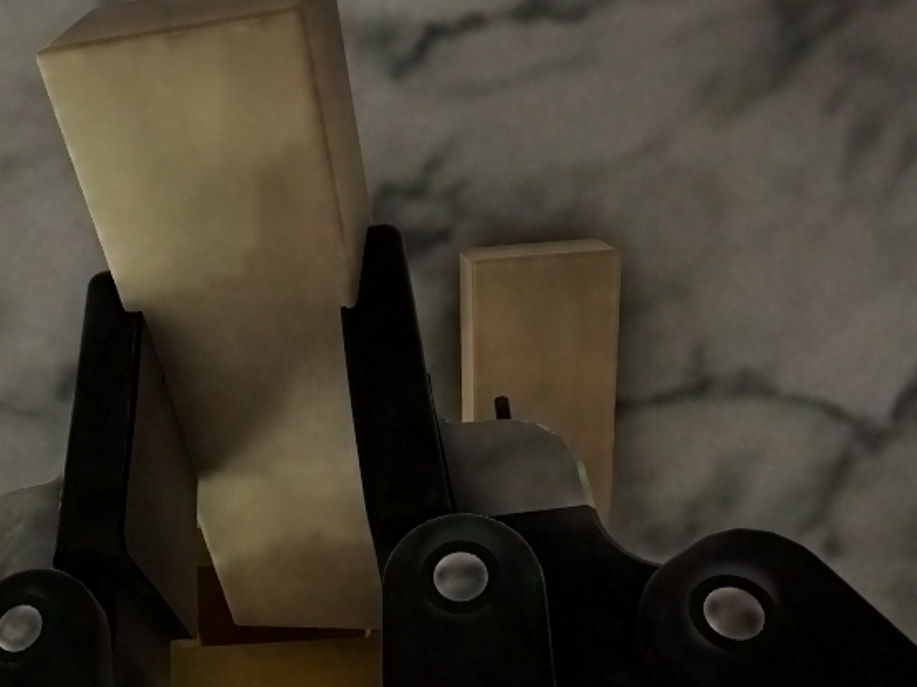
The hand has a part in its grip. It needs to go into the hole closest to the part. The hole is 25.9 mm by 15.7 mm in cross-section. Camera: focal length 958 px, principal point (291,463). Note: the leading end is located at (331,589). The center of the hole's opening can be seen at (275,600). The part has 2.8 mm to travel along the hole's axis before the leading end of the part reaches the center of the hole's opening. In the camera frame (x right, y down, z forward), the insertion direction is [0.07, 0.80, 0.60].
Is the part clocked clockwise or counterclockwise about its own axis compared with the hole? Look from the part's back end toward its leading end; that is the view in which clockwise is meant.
Clockwise
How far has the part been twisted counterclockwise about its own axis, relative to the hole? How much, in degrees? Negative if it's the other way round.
-13
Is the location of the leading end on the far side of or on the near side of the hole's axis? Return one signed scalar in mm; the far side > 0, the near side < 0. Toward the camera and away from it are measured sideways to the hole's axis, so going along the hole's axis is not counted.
-1.7
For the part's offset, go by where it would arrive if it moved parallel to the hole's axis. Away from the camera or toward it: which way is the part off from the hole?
toward
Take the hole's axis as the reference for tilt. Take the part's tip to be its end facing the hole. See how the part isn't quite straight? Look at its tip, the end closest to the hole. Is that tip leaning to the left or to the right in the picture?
Right
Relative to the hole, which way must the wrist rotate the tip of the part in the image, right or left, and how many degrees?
Left, 8 degrees
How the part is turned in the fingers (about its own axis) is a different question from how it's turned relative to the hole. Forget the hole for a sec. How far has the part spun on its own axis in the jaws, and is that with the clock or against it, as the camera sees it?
11 degrees with the clock
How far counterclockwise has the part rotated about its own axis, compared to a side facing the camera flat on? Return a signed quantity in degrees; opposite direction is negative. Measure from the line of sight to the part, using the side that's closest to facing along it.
-20
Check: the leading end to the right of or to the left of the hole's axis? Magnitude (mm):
Right, 8.0 mm
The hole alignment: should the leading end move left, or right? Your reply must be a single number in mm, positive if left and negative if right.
8.0
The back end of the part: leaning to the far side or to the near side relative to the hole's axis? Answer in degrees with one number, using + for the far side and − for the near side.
-1
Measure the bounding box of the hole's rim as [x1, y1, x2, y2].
[179, 557, 371, 647]
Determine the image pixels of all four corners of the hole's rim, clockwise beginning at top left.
(187,567), (363,557), (371,637), (179,647)
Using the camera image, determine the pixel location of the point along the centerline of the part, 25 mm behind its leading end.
(295,447)
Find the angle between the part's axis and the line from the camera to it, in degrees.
45 degrees
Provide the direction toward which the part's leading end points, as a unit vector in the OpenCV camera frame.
[0.20, 0.77, 0.60]
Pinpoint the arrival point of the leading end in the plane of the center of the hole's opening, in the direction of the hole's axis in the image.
(332,604)
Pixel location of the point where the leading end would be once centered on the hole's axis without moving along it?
(273,585)
